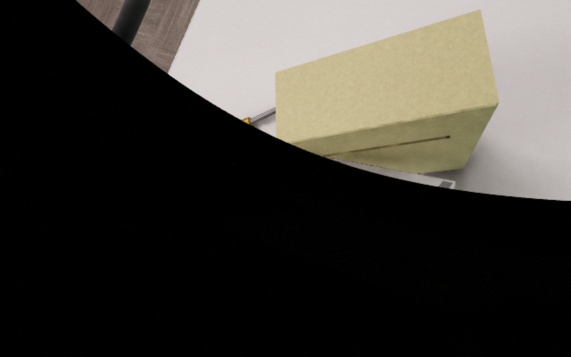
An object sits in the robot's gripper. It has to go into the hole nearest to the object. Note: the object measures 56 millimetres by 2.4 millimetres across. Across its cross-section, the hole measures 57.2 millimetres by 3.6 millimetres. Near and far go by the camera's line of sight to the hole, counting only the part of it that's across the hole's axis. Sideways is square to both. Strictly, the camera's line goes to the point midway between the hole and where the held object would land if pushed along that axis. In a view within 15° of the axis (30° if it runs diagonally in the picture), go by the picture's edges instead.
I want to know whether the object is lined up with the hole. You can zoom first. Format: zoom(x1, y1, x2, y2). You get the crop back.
zoom(280, 10, 520, 250)
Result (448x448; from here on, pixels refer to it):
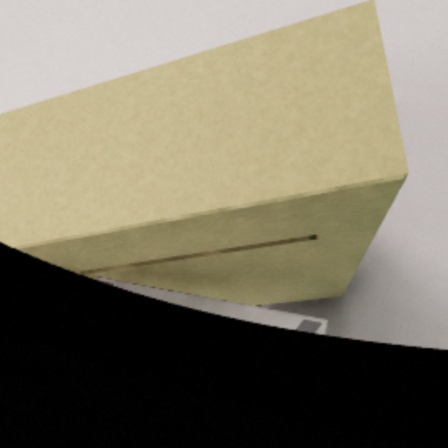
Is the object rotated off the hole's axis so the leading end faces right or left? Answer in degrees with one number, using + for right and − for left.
18
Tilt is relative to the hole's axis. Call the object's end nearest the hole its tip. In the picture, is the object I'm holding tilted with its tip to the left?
No
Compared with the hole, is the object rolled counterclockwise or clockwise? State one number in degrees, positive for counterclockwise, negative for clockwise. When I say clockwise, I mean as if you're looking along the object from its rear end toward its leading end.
-5
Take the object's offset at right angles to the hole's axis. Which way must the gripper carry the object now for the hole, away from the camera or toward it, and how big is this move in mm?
Toward the camera, 4 mm.
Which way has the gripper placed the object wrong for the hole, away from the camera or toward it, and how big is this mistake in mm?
Away from the camera, 4 mm.
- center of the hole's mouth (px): (189, 256)
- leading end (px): (202, 297)
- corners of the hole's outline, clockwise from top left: (78, 271), (320, 234), (318, 238), (82, 274)
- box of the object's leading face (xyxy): [96, 275, 328, 321]
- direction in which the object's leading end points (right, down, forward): [0.28, -0.95, 0.13]
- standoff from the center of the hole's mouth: 10 mm
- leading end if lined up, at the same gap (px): (192, 294)
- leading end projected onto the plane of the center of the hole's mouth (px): (198, 260)
